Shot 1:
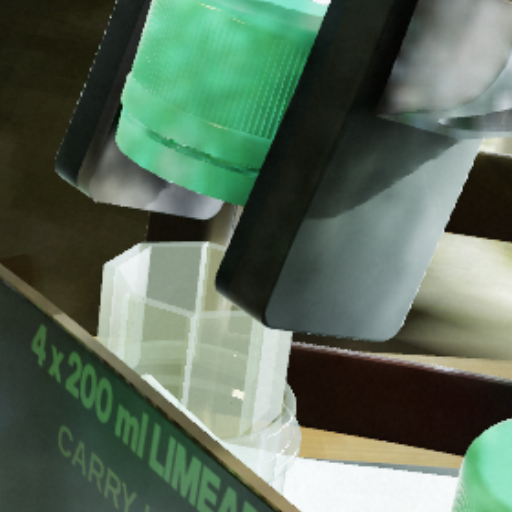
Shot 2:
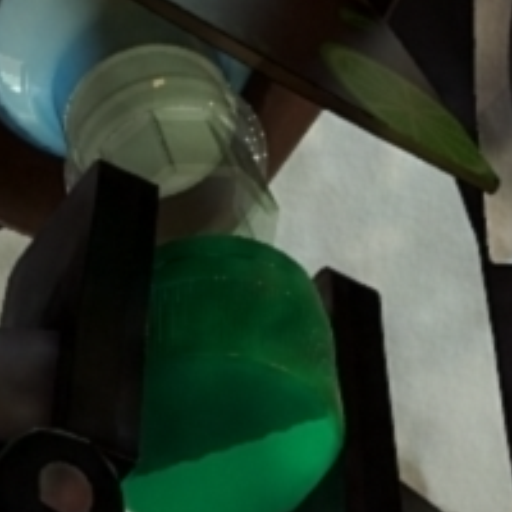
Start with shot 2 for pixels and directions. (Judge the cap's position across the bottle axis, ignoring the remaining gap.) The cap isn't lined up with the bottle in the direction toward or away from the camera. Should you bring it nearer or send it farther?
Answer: Nearer
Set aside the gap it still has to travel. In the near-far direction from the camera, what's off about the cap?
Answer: It's too far from the camera.
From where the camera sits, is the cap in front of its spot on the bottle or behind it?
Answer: behind
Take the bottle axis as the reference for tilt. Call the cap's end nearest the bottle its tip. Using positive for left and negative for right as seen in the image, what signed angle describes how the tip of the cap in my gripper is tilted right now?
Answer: -10°
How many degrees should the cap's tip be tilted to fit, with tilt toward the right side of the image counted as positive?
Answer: -10°
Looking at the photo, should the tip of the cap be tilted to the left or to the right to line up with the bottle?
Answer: To the left.
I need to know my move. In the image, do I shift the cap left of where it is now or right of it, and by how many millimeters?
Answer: Right of it, 1.6 mm
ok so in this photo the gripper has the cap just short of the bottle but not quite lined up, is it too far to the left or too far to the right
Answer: too far to the left
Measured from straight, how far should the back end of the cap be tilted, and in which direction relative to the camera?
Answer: 4°, toward the camera
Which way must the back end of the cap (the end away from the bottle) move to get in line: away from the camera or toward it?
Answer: Toward it
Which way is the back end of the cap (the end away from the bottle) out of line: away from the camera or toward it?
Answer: Away from the camera
